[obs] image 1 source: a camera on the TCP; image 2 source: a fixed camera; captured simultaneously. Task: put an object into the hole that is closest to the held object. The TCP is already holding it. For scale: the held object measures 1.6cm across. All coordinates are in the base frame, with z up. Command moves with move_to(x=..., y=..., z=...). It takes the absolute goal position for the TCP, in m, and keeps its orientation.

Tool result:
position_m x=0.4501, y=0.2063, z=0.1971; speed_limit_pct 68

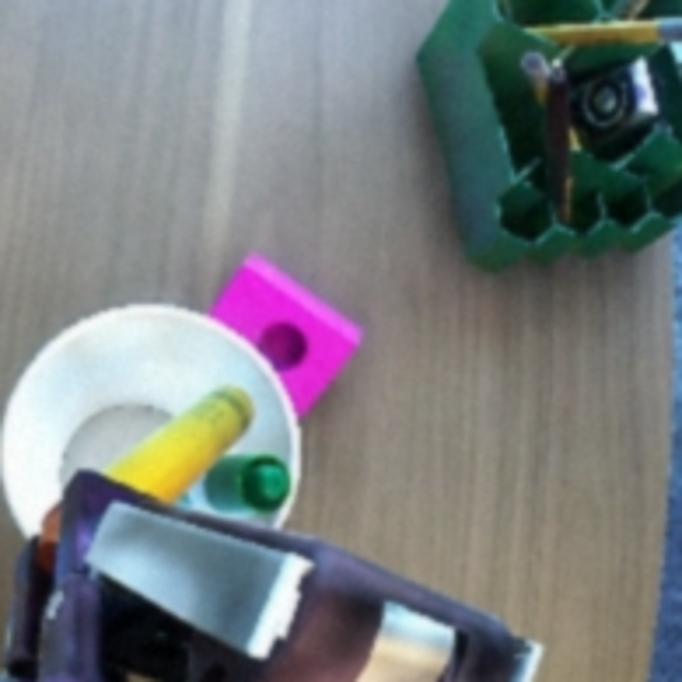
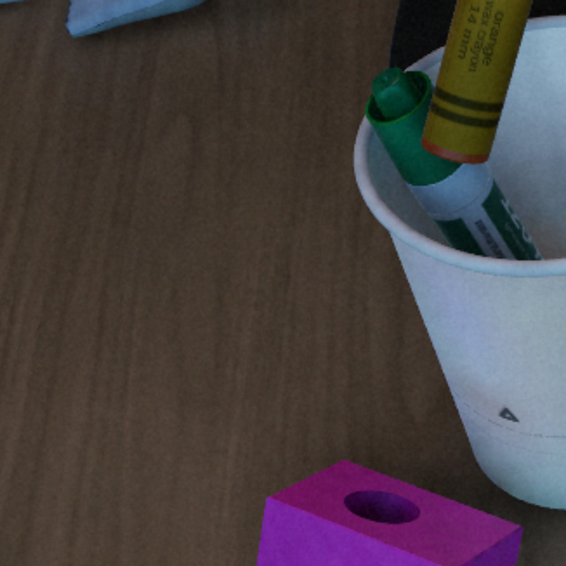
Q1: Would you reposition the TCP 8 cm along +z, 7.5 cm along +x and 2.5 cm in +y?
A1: move_to(x=0.5251, y=0.2313, z=0.2771)
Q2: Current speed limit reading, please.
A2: 68%
